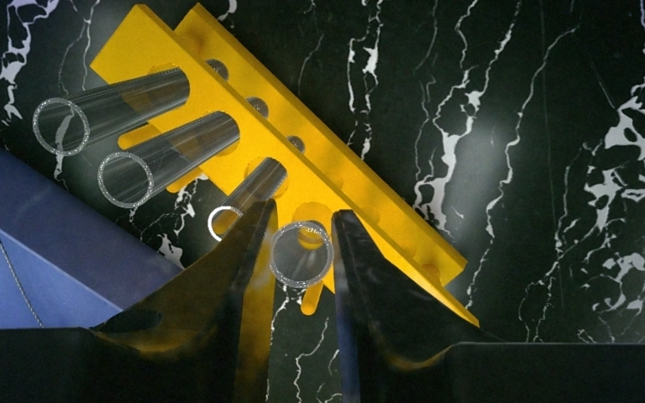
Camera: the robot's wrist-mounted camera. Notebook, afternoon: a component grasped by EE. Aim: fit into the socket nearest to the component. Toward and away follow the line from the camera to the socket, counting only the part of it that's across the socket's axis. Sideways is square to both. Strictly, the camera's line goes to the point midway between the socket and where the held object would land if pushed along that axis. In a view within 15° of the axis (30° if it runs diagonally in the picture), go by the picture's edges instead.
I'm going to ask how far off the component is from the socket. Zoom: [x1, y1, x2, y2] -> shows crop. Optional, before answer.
[200, 150, 370, 320]
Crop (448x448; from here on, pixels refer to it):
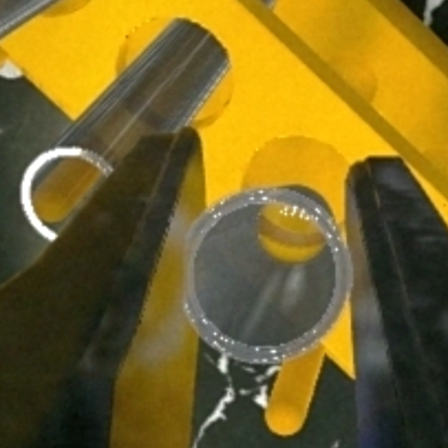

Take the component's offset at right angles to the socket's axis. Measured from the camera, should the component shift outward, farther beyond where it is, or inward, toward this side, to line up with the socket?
Inward

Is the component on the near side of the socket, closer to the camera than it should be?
No

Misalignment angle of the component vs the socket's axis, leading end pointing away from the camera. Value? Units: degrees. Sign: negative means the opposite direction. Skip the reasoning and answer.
20
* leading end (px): [294, 224]
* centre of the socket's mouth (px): [298, 192]
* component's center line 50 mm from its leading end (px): [288, 234]
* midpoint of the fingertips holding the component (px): [270, 134]
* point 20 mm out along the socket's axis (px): [281, 230]
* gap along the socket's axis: 3.5 mm
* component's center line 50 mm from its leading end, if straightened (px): [246, 338]
